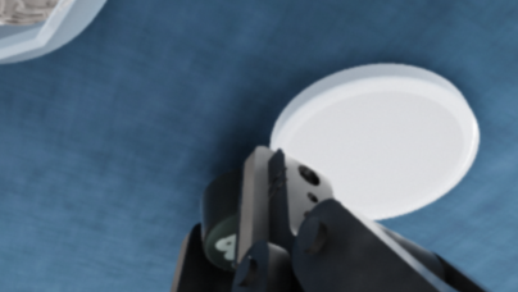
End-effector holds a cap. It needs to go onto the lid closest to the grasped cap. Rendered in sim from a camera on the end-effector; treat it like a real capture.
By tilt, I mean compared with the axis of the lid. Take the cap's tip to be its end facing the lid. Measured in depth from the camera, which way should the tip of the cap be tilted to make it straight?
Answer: Toward the camera
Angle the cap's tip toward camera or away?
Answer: toward
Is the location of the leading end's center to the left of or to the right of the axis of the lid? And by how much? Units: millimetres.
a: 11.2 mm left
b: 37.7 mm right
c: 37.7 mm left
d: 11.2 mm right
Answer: c
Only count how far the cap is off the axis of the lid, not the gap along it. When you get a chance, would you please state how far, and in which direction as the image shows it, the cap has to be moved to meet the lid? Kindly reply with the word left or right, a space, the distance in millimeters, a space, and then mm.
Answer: right 37.7 mm
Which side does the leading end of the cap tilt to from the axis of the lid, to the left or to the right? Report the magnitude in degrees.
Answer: left, 11°
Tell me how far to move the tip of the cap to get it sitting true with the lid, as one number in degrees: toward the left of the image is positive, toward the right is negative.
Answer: -11°
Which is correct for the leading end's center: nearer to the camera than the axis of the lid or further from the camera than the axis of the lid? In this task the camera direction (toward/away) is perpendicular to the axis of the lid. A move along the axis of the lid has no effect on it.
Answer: further
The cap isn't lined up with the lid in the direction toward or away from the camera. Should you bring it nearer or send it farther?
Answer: Nearer
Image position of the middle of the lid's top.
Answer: (372, 161)
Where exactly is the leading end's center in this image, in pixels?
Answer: (247, 200)
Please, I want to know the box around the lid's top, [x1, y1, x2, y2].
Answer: [270, 78, 480, 221]
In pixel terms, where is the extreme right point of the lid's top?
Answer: (478, 153)
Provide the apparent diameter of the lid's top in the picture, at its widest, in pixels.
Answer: 212 px
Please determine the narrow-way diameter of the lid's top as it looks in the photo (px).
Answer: 139 px
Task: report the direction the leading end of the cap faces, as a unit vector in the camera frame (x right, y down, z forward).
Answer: [-0.19, -0.60, 0.78]
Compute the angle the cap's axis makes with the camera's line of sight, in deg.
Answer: 48°
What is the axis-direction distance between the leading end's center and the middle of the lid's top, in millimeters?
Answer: 5.9 mm
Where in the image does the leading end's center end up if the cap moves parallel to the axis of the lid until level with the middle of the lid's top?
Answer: (248, 184)
